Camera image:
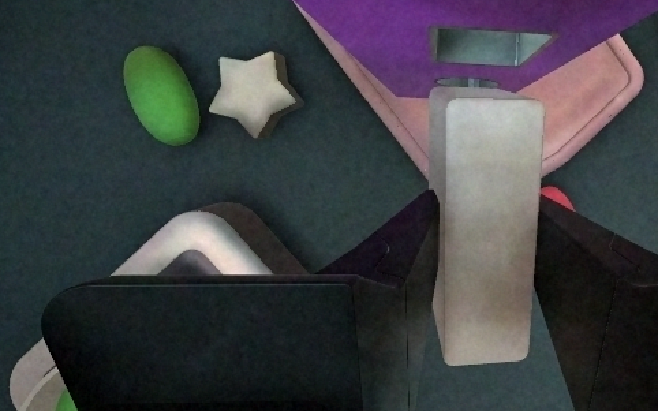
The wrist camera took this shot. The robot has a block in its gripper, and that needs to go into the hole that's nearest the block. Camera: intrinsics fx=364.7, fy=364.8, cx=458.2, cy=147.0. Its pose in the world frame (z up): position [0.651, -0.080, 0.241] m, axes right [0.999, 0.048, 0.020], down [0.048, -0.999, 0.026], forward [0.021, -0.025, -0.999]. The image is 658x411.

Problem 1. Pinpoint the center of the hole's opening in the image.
[484, 50]

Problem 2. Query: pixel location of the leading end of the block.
[480, 90]

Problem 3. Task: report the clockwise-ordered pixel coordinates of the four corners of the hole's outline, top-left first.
[434, 27], [553, 35], [518, 66], [436, 61]

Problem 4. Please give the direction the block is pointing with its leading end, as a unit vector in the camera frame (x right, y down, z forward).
[0.03, -0.97, -0.24]

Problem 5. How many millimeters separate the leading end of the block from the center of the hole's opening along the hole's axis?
11 mm

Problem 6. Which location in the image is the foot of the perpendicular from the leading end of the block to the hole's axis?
[482, 91]

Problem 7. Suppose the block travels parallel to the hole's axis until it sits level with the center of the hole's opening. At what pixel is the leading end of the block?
[482, 49]

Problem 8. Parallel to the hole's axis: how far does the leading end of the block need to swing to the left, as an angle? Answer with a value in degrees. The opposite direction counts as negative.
-0.7

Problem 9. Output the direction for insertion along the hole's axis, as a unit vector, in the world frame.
[0.00, 1.00, 0.00]

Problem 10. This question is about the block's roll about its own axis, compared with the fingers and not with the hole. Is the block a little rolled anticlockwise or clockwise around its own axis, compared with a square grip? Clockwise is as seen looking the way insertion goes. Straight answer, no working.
clockwise

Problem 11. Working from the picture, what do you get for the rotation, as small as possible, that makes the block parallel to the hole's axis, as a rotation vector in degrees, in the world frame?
[-12, 0, -2]

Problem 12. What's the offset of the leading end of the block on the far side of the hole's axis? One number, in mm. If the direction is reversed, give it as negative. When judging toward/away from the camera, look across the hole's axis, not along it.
-2

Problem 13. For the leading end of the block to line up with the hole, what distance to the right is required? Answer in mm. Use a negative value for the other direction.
1

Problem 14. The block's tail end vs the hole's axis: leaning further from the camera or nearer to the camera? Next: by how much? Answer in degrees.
12.5 degrees further

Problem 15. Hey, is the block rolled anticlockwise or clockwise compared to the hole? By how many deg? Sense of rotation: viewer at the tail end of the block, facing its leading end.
8.5 degrees clockwise

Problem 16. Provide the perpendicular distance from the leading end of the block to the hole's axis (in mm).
2

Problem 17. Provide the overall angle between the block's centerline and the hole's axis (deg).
12.5
